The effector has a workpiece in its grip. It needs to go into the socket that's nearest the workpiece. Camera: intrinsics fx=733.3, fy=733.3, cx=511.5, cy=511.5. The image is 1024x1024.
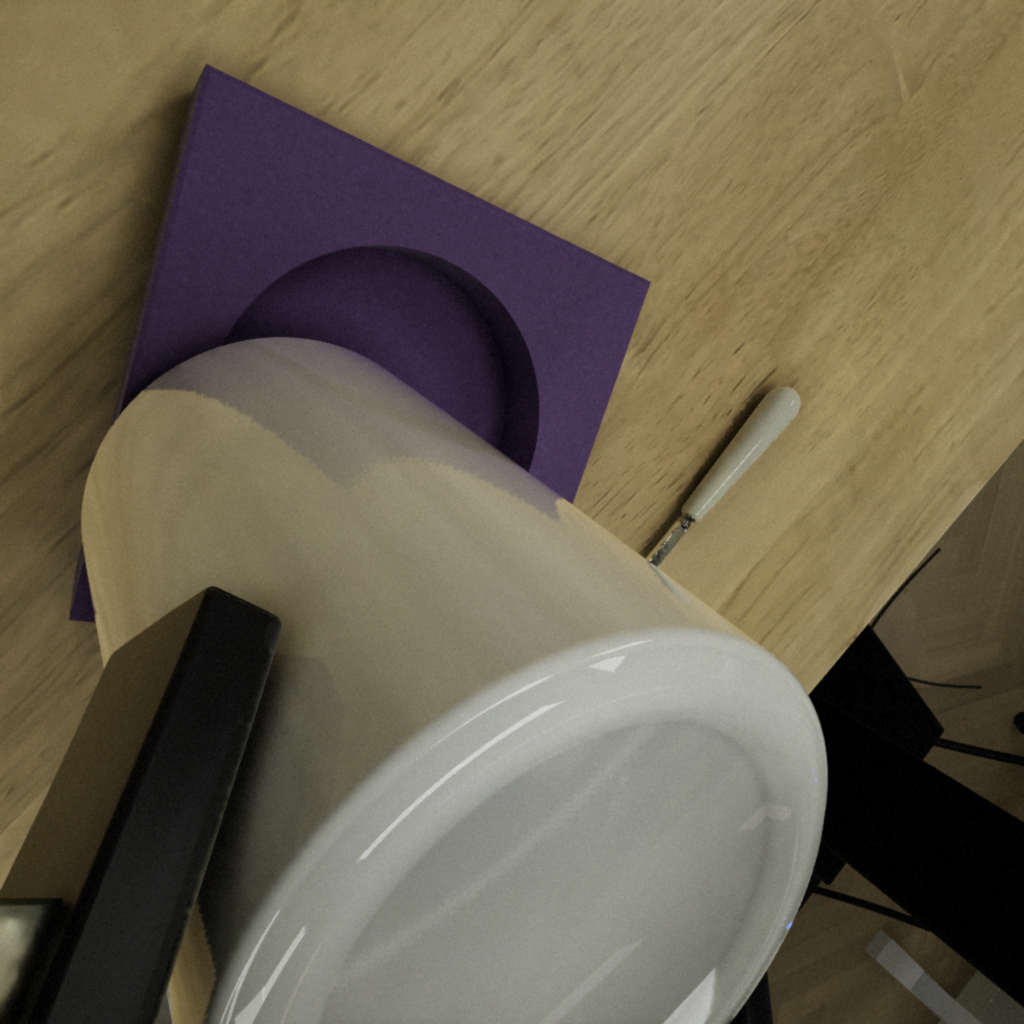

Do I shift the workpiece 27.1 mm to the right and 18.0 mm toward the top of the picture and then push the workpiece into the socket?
Not yet. Swing the workpiece's back end 2 deg toward the top of the picture, pivoting on its leading end. Then make that move, and guide it straight in.
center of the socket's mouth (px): (388, 430)
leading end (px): (286, 518)
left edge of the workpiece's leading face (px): (82, 550)
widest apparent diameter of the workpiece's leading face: 373 px
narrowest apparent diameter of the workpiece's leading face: 334 px
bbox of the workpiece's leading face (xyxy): [82, 336, 448, 677]
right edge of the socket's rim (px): (540, 413)
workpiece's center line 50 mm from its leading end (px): (348, 609)
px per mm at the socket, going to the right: 3.9
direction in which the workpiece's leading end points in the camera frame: [-0.47, -0.32, 0.82]
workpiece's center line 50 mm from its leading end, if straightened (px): (341, 602)
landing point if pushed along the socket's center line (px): (284, 515)
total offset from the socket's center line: 32.6 mm
